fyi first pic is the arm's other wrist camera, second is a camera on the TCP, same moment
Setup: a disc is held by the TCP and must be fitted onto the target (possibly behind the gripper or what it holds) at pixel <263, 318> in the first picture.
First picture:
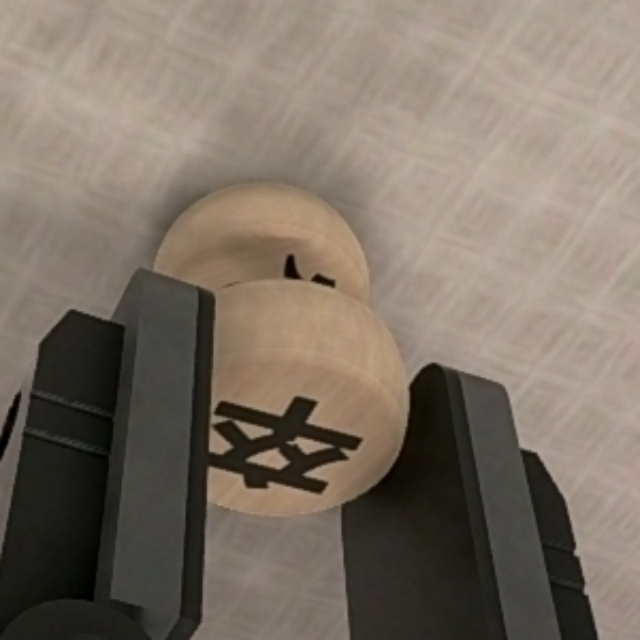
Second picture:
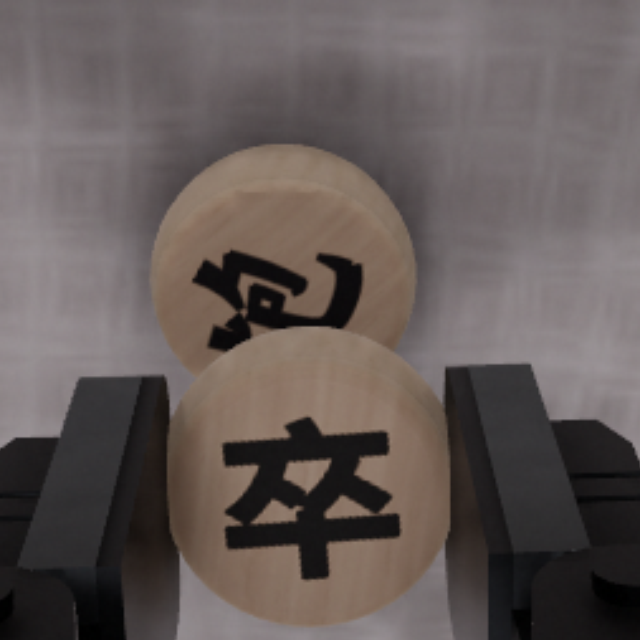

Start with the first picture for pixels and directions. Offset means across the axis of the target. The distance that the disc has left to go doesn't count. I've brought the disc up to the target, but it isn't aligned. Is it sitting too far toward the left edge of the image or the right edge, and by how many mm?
The right edge, 1 mm

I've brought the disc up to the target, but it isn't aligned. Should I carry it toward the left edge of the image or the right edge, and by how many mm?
The left edge, 1 mm

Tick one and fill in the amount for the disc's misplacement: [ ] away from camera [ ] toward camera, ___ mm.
Toward camera, 7 mm

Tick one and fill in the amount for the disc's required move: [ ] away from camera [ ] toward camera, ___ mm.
Away from camera, 7 mm

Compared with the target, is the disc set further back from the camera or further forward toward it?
Further forward

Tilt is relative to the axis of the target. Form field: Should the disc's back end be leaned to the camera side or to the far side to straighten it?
The back end should be leaned 8.4° to the camera side.

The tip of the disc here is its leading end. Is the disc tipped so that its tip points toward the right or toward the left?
Its tip points toward the right.

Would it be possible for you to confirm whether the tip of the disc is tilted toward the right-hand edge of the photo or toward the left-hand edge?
It is tilted toward the right-hand edge.
